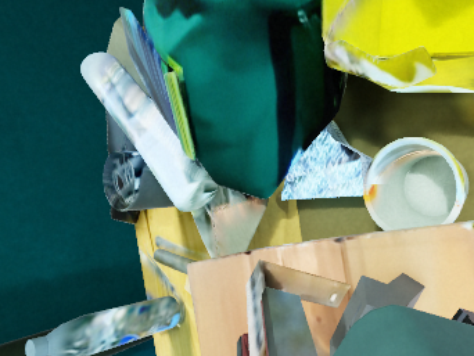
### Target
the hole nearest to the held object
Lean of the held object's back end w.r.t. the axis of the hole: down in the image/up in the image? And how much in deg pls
3° down

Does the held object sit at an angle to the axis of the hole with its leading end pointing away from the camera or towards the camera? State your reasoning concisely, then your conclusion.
If it were straight, the held object would be seen about 76° from end-on
It's seen about 59° from end-on
Its back end leans 76 - 59 = 17° towards the camera, so its leading end points away from the camera
Answer: away

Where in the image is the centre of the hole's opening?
(355, 315)

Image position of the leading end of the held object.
(343, 296)

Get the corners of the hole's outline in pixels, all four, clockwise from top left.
(360, 301), (361, 305), (349, 329), (349, 325)

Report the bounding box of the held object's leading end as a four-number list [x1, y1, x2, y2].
[336, 284, 351, 308]

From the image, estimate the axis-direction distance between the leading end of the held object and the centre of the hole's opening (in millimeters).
12.3

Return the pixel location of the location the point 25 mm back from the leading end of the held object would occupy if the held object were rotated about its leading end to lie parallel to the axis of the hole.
(307, 284)

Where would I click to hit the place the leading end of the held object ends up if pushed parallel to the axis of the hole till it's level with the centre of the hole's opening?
(361, 302)
